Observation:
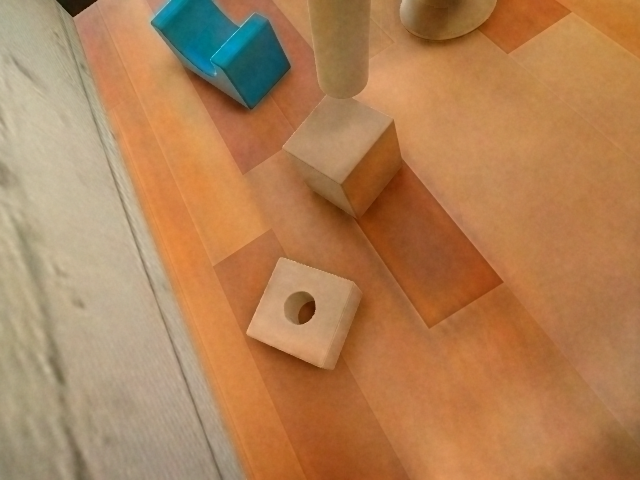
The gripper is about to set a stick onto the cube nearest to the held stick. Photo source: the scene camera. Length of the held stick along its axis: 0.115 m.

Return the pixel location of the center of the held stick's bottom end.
[343, 78]

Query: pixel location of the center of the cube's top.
[335, 133]

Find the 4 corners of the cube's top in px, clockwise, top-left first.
[331, 86], [395, 118], [340, 185], [280, 147]

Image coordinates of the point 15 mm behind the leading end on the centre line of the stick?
[340, 41]

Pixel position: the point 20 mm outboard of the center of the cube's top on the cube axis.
[319, 94]

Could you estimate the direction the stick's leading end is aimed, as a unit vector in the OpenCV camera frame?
[0.11, 0.30, 0.95]

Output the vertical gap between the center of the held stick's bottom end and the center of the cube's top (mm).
18.2

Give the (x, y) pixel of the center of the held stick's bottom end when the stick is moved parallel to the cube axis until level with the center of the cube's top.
[355, 115]

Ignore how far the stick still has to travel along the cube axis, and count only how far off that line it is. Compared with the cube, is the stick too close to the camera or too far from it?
Too far

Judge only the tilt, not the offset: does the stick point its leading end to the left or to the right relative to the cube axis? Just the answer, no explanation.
Left

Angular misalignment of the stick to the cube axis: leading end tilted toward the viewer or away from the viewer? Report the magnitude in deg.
7° away

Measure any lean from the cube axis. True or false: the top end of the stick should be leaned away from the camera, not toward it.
True
